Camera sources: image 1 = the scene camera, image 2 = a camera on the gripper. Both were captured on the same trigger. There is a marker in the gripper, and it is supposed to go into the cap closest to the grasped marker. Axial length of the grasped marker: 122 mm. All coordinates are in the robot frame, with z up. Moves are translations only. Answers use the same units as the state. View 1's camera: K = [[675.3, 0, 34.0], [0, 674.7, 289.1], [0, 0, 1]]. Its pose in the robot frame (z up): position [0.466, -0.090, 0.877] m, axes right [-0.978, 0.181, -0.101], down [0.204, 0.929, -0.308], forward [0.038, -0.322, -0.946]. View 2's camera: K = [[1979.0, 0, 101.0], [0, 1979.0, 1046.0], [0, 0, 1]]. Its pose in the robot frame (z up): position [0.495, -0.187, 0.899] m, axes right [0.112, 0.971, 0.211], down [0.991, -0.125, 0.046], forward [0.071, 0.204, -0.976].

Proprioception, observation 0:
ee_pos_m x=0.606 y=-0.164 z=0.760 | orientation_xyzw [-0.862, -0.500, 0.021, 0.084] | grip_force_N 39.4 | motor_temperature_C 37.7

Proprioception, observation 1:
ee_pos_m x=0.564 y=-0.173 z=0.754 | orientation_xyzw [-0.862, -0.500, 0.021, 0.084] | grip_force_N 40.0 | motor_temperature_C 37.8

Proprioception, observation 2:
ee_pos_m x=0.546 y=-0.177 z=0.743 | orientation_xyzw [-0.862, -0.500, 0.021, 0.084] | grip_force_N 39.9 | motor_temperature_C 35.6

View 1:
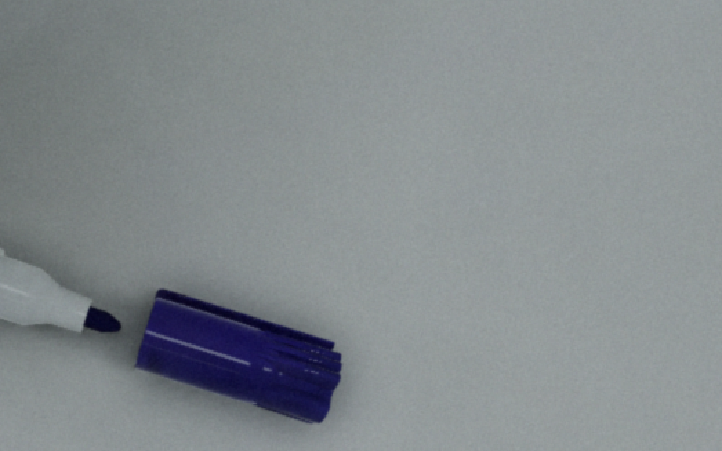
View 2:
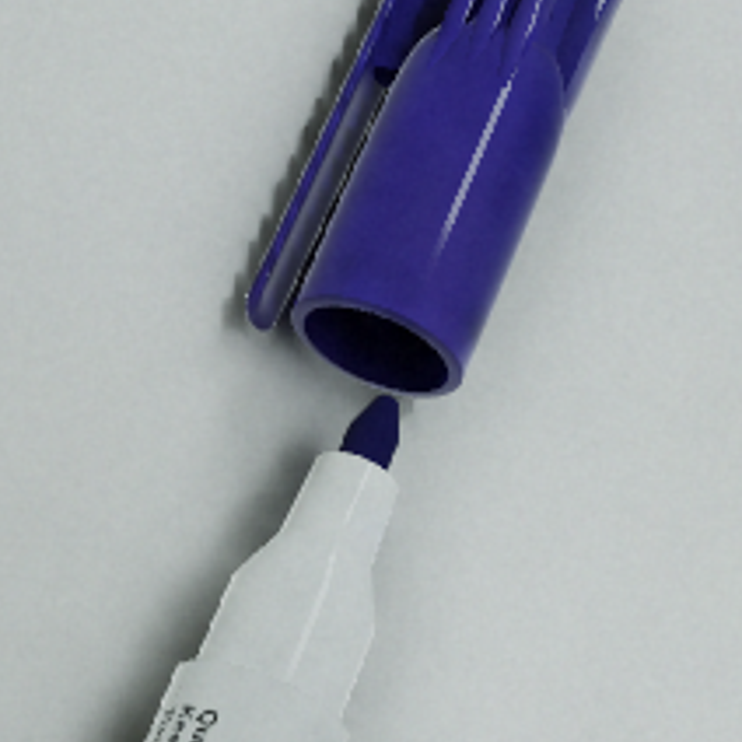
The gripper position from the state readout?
x=0.546 y=-0.177 z=0.743
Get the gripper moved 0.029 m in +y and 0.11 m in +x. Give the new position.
x=0.656 y=-0.148 z=0.743
